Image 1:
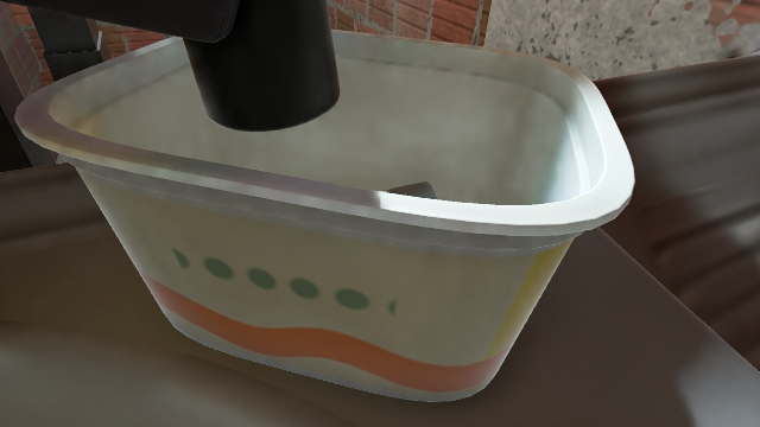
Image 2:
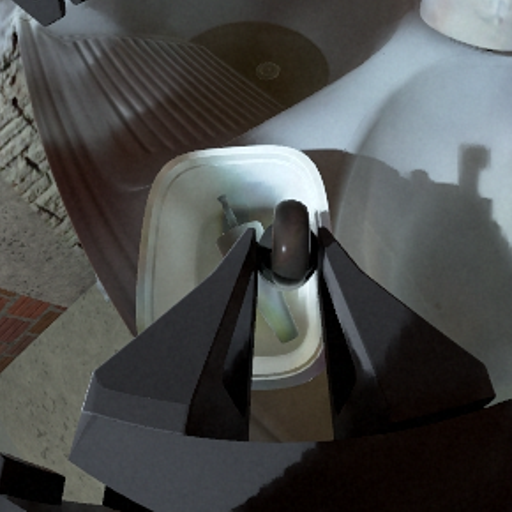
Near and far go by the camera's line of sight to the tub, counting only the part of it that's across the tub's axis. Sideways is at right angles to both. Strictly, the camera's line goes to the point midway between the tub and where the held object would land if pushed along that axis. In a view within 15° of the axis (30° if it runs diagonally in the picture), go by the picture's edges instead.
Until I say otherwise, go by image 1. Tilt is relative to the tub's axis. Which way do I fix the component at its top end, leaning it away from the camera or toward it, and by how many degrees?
Away from the camera, 2°
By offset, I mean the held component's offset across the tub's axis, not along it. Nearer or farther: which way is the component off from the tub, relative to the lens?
Nearer
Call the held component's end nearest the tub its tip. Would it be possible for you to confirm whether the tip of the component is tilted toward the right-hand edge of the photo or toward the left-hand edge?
It is tilted toward the right-hand edge.
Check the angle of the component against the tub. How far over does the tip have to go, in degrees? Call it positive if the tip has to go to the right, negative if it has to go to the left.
-5°
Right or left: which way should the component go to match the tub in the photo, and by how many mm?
Right, 14.0 mm
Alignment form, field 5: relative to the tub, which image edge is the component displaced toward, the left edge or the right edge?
Left edge
